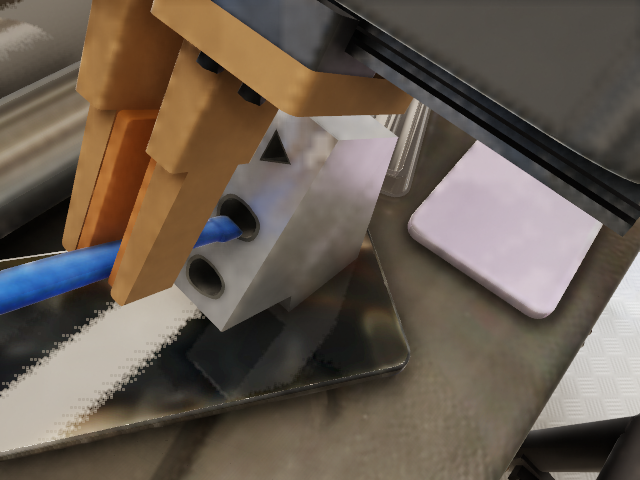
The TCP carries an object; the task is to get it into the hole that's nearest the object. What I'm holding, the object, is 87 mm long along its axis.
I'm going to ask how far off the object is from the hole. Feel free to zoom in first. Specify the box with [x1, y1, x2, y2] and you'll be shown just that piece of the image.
[180, 180, 290, 290]
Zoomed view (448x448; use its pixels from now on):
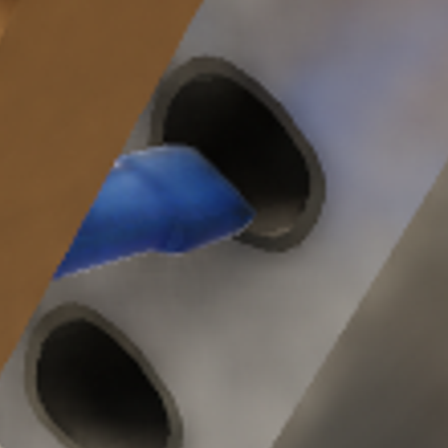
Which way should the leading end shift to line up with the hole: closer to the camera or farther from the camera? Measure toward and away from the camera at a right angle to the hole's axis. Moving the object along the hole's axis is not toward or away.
Closer
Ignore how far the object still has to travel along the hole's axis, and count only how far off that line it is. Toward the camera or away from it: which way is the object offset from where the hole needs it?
Away
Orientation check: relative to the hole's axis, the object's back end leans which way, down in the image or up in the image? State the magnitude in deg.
1° down
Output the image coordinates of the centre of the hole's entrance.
(234, 159)
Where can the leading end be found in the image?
(224, 182)
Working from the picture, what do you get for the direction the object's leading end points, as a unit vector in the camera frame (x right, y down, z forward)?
[0.50, -0.21, 0.84]
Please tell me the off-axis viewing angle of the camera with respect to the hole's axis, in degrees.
39
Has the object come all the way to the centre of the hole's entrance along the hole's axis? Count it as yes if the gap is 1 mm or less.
Yes
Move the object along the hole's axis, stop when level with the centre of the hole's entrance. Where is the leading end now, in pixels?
(228, 181)
